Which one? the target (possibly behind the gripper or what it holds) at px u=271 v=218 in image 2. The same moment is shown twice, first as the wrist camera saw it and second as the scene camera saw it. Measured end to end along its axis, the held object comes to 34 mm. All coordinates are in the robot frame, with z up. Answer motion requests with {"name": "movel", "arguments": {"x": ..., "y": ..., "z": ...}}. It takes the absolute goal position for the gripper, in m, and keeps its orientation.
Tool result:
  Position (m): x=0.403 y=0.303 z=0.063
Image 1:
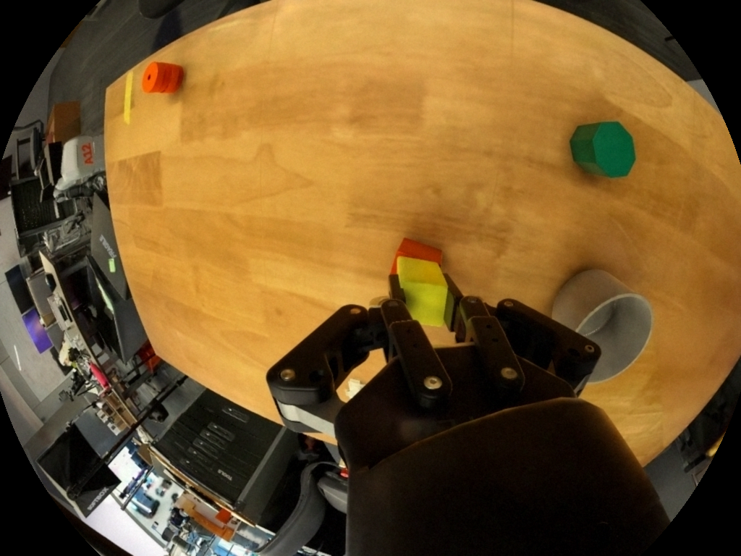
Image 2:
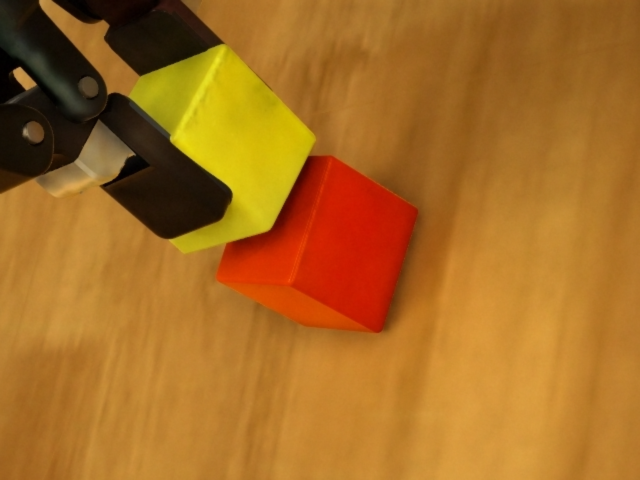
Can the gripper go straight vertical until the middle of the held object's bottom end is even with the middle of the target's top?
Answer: {"name": "movel", "arguments": {"x": 0.403, "y": 0.303, "z": 0.057}}
